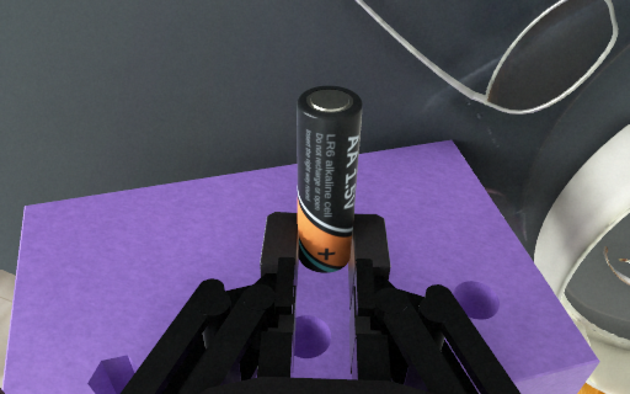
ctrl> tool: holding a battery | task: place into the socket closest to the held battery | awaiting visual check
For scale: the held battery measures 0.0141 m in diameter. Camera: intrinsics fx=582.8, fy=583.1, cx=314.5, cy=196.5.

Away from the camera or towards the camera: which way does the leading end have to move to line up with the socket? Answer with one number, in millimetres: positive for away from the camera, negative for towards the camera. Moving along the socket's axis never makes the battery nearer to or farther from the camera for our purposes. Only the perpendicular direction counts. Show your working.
Leading end at [324, 258], socket at [306, 336]
Gap along the axis ≈ 33.7 mm
Pushed straight in, it lands at [320, 328]
Its miss has a component of 8.5 px away from the camera
Scale that way ≈ 2.85 px/mm
Offset = 8.5 / 2.85 = 3.0 mm
Answer: -3.0
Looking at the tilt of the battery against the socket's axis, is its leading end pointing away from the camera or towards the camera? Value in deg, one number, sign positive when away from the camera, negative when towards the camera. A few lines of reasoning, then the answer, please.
Leading end at [324, 258]
30 mm back along its center line: [327, 168]
If it were straight, that would be at [328, 175]
The difference has a component of 7.7 px away from the camera
At about 2.9 px/mm, that's 7.7 / 2.9 = 2.7 mm
Its tail end leans asin(2.7 / 30) = 5° that way, so its leading end points towards the camera
Answer: -5
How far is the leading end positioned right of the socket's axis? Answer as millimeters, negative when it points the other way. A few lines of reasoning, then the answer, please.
Leading end at [324, 258], socket at [306, 336]
Gap along the axis ≈ 33.7 mm
Pushed straight in, it lands at [320, 328]
Its miss has a component of 13.2 px right
Scale that way ≈ 3.28 px/mm
Offset = 13.2 / 3.28 = 4.0 mm
Answer: 4.0
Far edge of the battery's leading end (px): [324, 241]
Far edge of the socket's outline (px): [307, 315]
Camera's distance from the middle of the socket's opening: 18.2 cm
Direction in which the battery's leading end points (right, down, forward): [-0.02, 0.77, 0.64]
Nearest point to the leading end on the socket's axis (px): [308, 266]
